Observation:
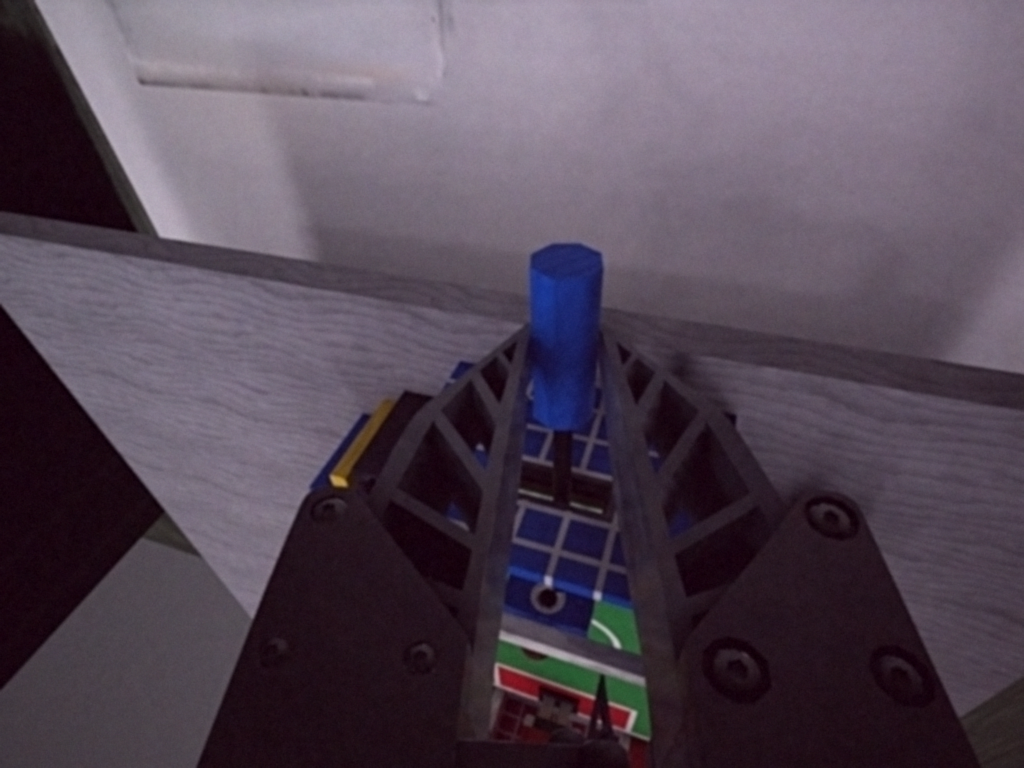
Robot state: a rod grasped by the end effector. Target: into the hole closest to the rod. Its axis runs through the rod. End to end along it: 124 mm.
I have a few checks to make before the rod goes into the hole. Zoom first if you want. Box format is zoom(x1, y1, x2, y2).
zoom(510, 560, 610, 660)
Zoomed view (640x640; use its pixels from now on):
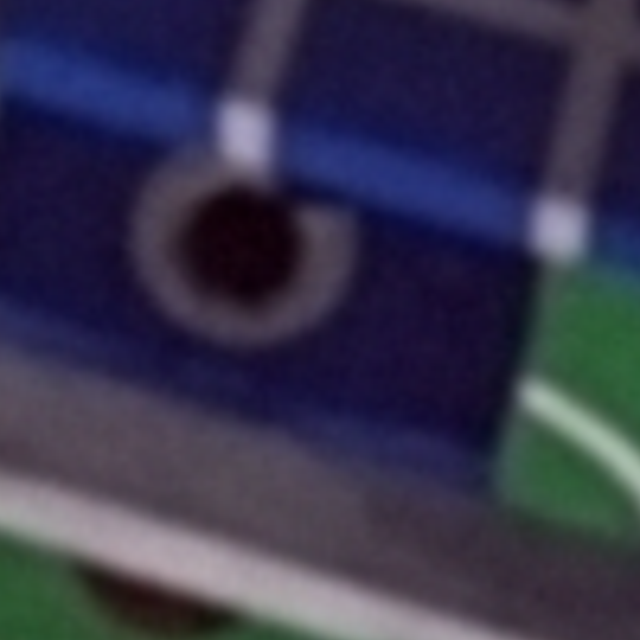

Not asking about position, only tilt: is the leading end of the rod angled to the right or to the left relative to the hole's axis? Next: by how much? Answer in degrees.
Hard to tell from this view: somewhere between 19 deg left and 15 deg right. A closer look or another angle would help.

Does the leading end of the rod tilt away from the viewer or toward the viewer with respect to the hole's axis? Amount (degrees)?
Can't tell exactly from this view: probably between 32 deg toward and 3 deg away. A closer look or another angle would help.

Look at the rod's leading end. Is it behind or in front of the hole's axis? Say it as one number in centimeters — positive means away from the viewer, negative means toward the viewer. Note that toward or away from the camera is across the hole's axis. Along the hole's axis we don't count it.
-0.18

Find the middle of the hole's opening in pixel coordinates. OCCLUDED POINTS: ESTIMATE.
[244, 235]

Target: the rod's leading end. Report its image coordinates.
[318, 188]

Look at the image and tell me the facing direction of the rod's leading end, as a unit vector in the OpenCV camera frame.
[0.05, 0.75, 0.66]

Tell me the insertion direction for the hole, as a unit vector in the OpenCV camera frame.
[0.04, 0.73, 0.68]

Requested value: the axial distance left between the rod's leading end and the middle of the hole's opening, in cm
0.93 cm

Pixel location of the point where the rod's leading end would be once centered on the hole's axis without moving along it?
[246, 151]

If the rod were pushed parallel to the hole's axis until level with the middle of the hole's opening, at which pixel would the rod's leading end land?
[315, 271]
